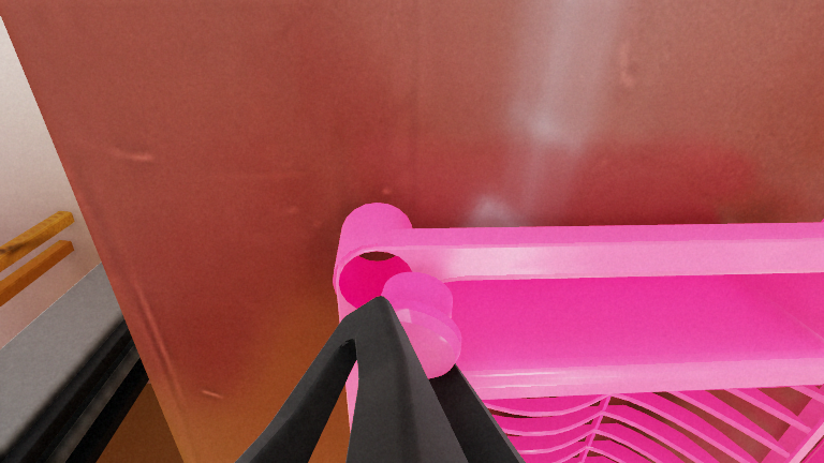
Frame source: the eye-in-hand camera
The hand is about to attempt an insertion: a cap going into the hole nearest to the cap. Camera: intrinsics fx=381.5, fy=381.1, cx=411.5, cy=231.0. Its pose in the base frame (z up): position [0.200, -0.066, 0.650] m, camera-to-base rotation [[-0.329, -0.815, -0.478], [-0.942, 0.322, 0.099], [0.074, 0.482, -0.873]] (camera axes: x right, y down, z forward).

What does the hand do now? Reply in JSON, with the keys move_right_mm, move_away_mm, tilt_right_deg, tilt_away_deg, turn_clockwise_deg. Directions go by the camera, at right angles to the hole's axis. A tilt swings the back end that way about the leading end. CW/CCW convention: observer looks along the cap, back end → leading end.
{"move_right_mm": -12.6, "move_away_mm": -2.9, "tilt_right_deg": 15, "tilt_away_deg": -11, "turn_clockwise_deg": 0}
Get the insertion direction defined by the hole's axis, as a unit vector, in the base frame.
[0.00, 0.00, -1.00]
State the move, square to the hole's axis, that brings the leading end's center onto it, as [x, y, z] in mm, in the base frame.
[6.5, 11.2, 0.0]
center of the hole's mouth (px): (376, 283)
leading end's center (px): (417, 296)
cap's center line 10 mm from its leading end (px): (412, 322)
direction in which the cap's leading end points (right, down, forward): [0.18, -0.63, 0.76]
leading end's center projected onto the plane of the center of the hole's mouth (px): (416, 287)
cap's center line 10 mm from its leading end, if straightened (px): (420, 318)
